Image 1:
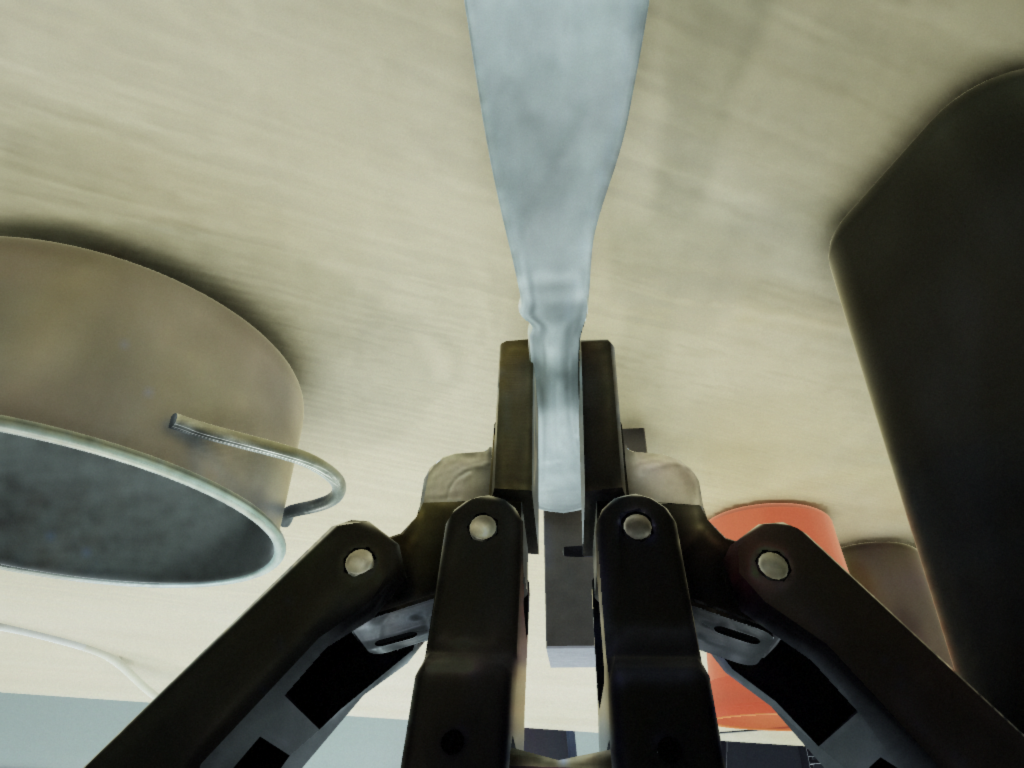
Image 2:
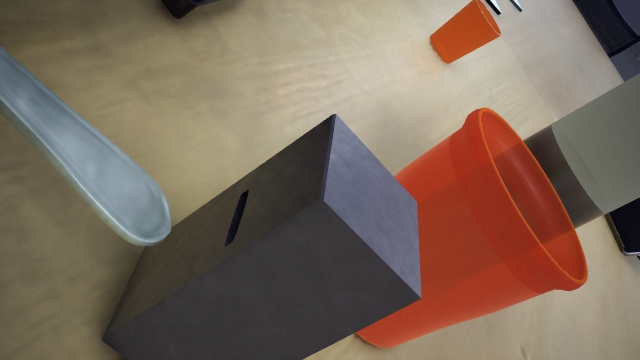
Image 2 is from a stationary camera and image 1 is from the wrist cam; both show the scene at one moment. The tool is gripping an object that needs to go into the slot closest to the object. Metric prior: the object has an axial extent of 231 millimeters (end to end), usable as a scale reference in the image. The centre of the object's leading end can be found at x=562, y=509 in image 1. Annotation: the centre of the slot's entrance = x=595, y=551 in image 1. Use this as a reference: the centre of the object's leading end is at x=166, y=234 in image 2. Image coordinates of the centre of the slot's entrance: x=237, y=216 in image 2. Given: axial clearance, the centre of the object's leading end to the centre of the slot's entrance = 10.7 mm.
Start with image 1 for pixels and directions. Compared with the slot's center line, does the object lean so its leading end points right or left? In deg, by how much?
left, 1°
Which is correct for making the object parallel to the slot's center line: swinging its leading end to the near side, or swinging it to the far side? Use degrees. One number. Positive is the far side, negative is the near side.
-3
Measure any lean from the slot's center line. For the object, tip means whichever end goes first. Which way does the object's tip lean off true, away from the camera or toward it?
Away
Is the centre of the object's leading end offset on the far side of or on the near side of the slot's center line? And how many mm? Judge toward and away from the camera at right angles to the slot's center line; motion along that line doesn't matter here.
far side, 9.8 mm
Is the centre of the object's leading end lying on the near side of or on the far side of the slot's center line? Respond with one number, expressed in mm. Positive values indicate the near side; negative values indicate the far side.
-9.8
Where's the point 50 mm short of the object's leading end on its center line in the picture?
x=560, y=444
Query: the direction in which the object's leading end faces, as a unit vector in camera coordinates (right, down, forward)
[0.08, 0.50, 0.86]
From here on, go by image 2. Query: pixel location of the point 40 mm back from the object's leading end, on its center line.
x=34, y=109
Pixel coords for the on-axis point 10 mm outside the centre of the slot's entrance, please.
x=208, y=190
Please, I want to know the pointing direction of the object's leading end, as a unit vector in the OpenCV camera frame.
[0.60, 0.69, 0.40]
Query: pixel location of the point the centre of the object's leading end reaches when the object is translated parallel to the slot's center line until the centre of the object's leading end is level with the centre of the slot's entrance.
x=199, y=262
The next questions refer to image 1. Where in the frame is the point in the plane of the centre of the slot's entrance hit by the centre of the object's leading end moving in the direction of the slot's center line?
x=563, y=521
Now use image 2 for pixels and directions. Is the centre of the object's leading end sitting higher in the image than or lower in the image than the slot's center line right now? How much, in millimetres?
lower, 14.2 mm
